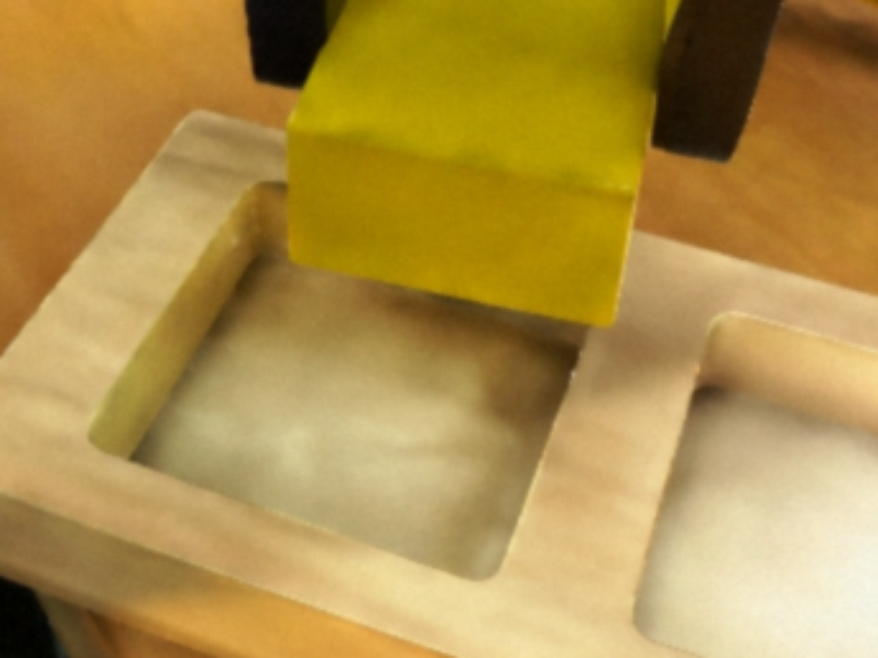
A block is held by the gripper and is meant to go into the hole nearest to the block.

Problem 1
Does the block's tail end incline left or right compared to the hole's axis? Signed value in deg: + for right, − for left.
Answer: -0.6
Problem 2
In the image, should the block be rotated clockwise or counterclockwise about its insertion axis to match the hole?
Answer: clockwise
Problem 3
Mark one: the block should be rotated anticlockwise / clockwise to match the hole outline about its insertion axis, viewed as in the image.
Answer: clockwise
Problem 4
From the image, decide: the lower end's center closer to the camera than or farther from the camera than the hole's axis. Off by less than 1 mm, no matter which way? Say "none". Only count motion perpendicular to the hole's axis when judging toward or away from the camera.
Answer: farther
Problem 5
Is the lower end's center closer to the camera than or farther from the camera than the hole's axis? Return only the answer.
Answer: farther
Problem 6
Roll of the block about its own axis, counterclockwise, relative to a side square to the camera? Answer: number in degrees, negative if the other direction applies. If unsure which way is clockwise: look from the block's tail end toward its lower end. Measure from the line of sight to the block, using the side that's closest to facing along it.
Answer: -8.1
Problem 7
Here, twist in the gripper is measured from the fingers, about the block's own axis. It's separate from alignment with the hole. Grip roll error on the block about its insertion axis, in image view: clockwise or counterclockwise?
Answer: clockwise
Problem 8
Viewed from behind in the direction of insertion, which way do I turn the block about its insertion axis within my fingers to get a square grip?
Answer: Anticlockwise
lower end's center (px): (485, 170)
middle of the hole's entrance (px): (360, 356)
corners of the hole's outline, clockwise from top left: (256, 174), (609, 277), (493, 591), (77, 446)
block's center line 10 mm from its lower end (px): (492, 87)
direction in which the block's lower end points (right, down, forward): [-0.03, 0.75, 0.66]
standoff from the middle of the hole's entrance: 18.3 mm
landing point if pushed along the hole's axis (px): (471, 303)
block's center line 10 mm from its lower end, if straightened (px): (493, 87)
